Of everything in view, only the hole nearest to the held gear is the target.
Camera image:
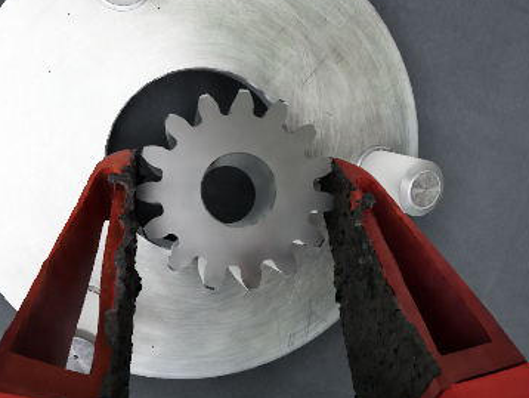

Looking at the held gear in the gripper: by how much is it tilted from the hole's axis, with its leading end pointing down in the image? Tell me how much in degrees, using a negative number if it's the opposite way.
+15
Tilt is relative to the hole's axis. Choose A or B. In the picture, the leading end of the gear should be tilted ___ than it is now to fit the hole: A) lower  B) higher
B
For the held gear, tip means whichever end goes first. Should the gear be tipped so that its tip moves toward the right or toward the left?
Its tip should move toward the left.
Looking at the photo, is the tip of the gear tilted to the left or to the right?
To the right.
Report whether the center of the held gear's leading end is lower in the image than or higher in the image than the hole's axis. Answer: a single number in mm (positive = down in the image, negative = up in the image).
+7
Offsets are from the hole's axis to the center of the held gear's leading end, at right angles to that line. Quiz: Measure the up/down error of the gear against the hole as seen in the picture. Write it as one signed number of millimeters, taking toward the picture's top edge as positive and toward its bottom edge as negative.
-7 mm
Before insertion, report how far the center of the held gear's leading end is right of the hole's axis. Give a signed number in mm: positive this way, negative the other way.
+5
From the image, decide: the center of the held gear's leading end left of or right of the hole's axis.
Right
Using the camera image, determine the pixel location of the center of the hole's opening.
[200, 163]
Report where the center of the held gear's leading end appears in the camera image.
[226, 194]
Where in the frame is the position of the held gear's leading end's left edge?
[142, 197]
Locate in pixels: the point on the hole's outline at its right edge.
[291, 159]
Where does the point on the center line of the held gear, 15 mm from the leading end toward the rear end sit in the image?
[233, 192]
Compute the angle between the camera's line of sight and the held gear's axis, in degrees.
6
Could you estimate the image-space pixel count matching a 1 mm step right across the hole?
3.7
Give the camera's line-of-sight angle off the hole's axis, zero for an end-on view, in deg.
12
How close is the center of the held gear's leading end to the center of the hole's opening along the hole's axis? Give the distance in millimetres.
Can't tell exactly from nearly end-on: probably 0 to 11 mm. A look from the side would help.
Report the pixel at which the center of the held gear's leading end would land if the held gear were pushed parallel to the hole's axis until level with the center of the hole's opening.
[220, 188]
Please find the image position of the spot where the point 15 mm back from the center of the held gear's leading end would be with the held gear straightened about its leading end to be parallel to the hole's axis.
[239, 209]
